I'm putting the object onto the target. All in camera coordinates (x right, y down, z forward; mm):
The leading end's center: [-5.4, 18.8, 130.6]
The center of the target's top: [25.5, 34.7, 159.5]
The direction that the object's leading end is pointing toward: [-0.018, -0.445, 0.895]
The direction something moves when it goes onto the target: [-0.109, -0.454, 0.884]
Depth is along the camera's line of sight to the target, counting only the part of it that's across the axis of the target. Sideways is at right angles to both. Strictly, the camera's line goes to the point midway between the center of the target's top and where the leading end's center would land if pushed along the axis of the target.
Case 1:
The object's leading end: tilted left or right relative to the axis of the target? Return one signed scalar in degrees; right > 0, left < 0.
5
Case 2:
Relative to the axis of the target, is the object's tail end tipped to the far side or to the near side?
near side
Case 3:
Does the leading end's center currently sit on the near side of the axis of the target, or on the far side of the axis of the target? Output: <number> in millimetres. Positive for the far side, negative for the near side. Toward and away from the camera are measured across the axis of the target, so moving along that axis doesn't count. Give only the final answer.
-34.5
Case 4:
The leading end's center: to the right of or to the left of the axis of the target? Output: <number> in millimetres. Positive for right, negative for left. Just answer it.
-25.1
